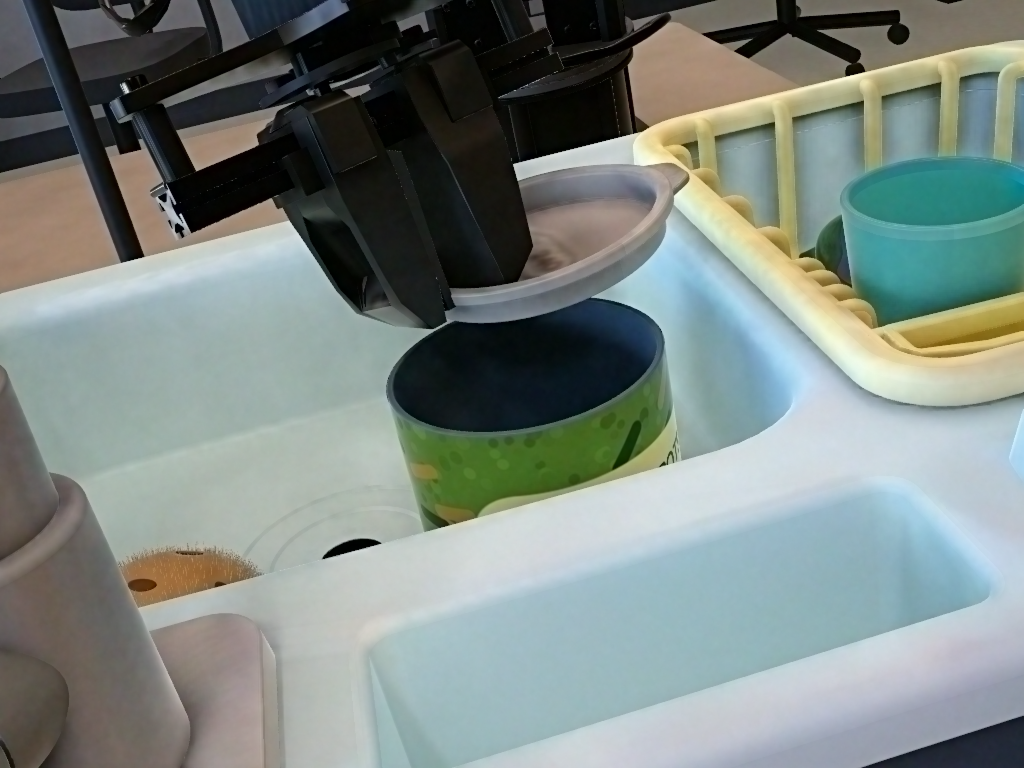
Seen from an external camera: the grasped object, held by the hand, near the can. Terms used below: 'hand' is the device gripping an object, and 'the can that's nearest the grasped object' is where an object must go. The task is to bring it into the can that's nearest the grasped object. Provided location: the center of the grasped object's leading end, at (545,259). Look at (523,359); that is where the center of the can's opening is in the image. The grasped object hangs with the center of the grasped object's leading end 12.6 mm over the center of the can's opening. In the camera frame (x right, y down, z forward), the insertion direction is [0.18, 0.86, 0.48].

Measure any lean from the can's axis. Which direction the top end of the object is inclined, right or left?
It is inclined to the left.
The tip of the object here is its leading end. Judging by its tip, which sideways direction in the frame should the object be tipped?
Left
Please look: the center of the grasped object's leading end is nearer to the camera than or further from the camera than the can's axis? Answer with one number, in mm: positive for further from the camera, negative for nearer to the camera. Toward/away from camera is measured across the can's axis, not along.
+24
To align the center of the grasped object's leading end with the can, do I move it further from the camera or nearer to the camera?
Nearer
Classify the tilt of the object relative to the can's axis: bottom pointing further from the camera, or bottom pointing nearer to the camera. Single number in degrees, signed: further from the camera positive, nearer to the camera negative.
+1
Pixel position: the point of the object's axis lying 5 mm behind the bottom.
(539,240)
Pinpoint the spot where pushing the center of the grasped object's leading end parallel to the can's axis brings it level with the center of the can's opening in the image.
(554,306)
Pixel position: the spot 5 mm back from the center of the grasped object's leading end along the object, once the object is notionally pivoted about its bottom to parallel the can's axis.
(541,239)
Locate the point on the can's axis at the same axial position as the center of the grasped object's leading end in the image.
(513,308)
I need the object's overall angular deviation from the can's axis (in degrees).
7
